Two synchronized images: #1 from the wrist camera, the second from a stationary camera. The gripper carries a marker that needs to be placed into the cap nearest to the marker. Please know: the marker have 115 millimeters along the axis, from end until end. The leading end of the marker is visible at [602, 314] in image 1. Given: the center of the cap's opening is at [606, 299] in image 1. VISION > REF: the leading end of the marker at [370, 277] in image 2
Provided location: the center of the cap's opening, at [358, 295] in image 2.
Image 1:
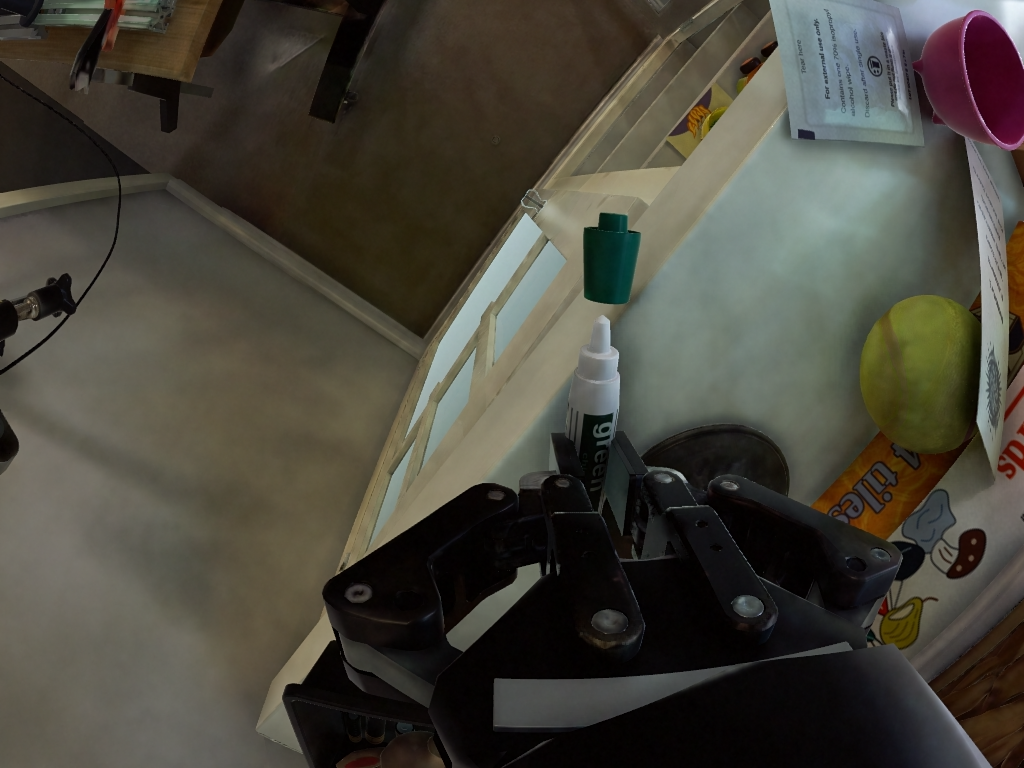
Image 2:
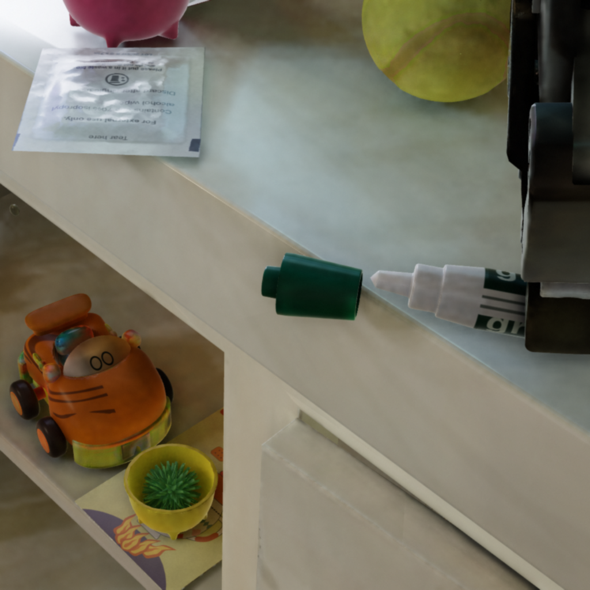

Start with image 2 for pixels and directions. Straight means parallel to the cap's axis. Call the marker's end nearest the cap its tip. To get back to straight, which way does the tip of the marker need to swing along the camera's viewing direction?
Away from the camera
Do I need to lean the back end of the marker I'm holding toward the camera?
Yes.
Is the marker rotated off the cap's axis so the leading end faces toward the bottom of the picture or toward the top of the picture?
up
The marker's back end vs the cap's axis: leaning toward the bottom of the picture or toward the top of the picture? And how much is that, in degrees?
2° down
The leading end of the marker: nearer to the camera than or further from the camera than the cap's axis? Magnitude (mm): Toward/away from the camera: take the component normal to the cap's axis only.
8.3 mm nearer
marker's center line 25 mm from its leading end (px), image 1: [595, 386]
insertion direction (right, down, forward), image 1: [0.04, -0.92, -0.40]
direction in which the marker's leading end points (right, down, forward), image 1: [0.02, -0.89, -0.46]
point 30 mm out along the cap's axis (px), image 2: [461, 310]
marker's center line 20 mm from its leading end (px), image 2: [439, 290]
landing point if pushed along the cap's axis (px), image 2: [359, 276]
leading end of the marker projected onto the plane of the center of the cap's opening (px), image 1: [603, 305]
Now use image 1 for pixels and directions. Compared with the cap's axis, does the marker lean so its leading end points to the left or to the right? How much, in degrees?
1° left
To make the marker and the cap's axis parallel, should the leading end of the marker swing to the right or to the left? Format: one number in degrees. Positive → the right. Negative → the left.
1
